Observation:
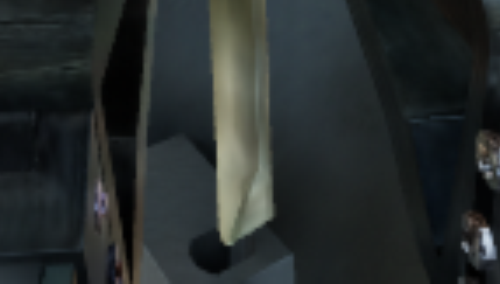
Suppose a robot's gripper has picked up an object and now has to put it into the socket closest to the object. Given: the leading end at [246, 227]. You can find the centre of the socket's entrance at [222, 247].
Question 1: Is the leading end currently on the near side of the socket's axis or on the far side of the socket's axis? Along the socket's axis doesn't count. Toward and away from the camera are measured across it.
near side
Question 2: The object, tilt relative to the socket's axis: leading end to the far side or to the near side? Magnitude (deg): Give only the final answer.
far side, 13°
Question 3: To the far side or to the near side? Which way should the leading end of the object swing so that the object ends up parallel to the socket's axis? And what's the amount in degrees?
near side, 13°
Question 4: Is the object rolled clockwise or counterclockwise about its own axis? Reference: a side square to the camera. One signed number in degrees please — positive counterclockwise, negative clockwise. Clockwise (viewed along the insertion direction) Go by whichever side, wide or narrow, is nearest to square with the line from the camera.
33
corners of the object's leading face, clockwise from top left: [218, 235], [265, 206], [274, 219], [227, 249]
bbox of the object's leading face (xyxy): [218, 206, 274, 249]
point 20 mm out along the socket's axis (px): [219, 159]
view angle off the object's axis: 38°
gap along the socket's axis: 8 mm
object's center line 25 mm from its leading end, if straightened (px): [242, 115]
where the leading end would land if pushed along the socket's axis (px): [248, 262]
